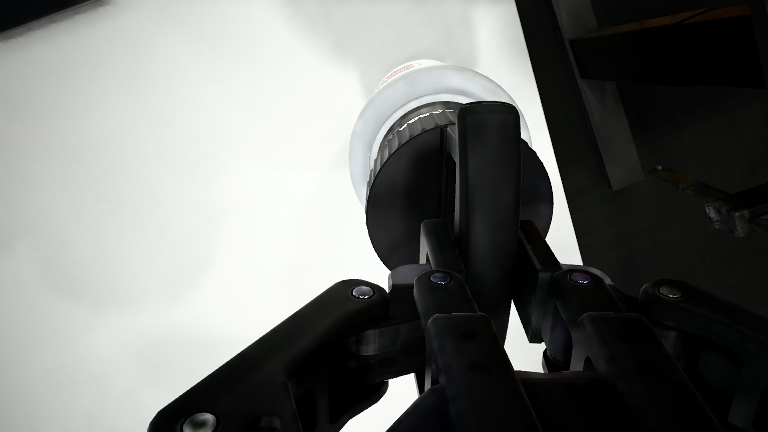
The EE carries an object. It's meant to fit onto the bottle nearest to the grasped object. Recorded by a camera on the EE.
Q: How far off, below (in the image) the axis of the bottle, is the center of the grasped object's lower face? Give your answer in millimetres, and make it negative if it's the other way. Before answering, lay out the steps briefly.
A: Leading end at (451, 193), bottle at (445, 176)
Gap along the axis ≈ 15.3 mm
Pushed straight on, it lands at (448, 184)
Its miss has a component of 7.5 px down in the image
Scale that way ≈ 2.29 px/mm
Offset = 7.5 / 2.29 = 3.3 mm
Answer: +3.3

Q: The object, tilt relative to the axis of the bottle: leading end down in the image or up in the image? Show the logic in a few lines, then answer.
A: Leading end at (451, 193)
50 mm back along its center line: (474, 250)
If it were straight, that would be at (464, 233)
The difference has a component of 17.6 px down in the image
At about 3.01 px/mm, that's 17.6 / 3.01 = 5.8 mm
Its tail end leans asin(5.8 / 50) = 7° that way, so its leading end points up in the image
Answer: up

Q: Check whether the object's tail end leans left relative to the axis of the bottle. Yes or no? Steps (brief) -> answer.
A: Leading end at (451, 193)
50 mm back along its center line: (474, 250)
If it were straight, that would be at (464, 233)
The difference has a component of 10.9 px right
At about 3.2 px/mm, that's 10.9 / 3.2 = 3.4 mm
Its tail end leans asin(3.4 / 50) = 4° that way, so its leading end points left
Answer: no

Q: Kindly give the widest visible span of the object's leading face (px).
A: 171

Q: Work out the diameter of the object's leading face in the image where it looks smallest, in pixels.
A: 156

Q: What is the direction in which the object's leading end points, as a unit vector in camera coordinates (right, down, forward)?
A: [-0.03, -0.40, 0.92]
